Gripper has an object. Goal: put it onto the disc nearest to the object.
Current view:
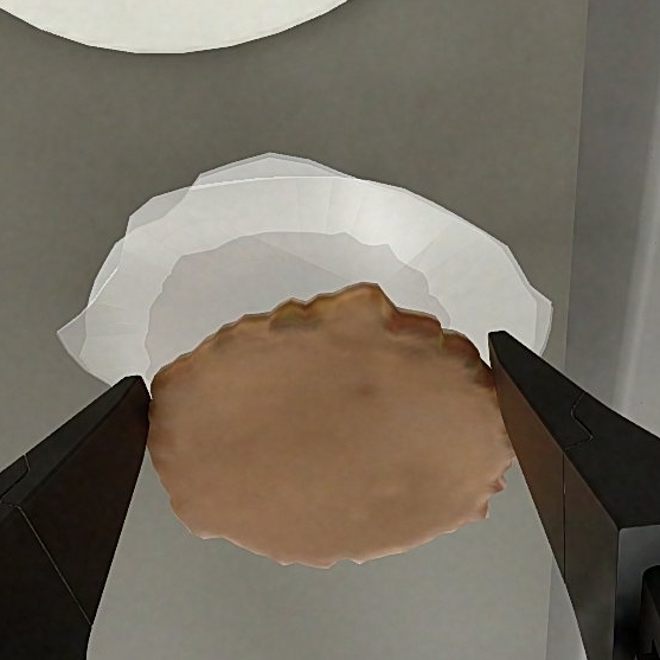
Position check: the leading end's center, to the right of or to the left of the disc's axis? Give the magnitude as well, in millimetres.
Right, 6 mm
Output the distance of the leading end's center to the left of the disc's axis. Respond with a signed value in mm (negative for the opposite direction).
-6
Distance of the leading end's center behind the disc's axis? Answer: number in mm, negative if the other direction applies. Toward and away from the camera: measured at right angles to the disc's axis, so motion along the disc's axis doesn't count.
-5
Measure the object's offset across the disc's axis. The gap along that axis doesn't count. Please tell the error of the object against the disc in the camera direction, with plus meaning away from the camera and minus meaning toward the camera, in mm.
-5 mm
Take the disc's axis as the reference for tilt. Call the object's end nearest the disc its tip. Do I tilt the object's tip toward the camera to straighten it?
Yes.
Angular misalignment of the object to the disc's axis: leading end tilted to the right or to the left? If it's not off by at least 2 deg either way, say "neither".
neither
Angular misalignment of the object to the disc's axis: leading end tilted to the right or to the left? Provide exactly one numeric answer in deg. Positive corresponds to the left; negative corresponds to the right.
-1
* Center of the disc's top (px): (305, 352)
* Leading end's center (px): (326, 432)
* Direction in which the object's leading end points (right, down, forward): [0.01, -0.55, 0.84]
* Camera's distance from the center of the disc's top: 22.1 cm
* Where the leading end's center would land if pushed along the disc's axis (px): (326, 341)
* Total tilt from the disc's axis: 10 deg
